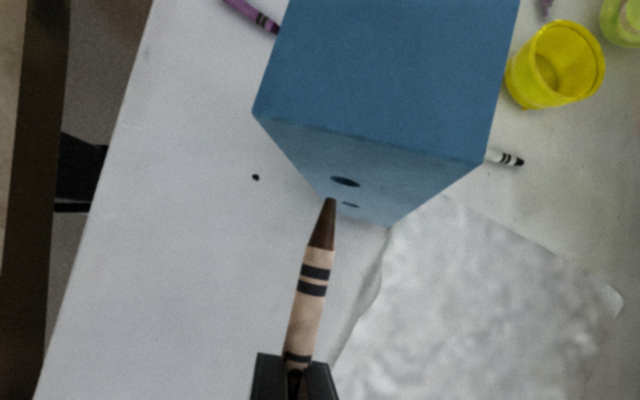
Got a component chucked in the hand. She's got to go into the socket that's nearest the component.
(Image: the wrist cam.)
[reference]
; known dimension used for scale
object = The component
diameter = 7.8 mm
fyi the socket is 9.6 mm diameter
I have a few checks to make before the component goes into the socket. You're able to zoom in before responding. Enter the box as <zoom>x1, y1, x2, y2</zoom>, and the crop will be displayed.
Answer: <zoom>210, 110, 410, 310</zoom>
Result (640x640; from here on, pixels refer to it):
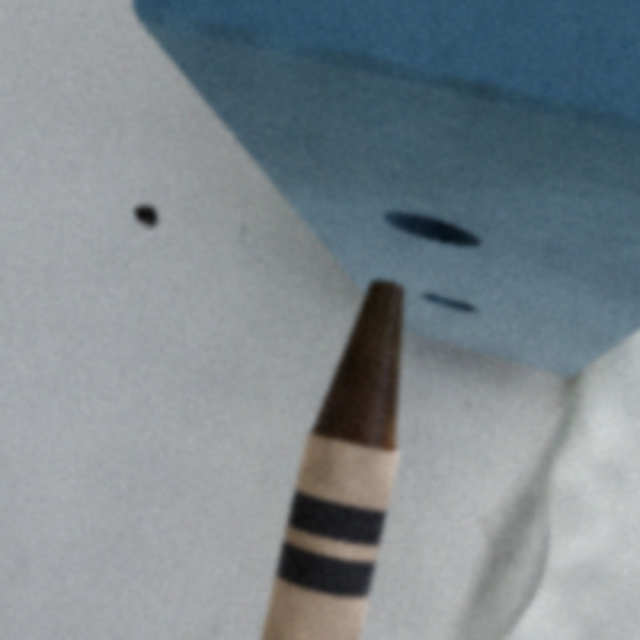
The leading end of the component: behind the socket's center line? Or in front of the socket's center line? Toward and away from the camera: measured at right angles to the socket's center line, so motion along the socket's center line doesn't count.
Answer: In front
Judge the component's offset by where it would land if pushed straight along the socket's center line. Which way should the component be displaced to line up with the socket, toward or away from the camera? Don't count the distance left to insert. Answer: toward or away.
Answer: away
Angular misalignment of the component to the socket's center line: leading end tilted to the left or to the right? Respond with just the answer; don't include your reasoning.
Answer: Left
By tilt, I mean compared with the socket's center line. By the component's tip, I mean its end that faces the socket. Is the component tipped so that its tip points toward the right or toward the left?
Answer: Its tip points toward the left.
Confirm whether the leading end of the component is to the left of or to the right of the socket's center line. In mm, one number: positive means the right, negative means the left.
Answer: -2
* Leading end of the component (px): (388, 282)
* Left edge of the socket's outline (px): (383, 215)
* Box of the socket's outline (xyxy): [383, 212, 481, 246]
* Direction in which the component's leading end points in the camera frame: [0.22, -0.97, 0.13]
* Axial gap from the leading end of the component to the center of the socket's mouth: 7 mm
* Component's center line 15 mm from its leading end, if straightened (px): (337, 454)
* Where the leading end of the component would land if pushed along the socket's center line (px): (411, 204)
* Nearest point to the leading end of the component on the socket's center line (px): (411, 301)
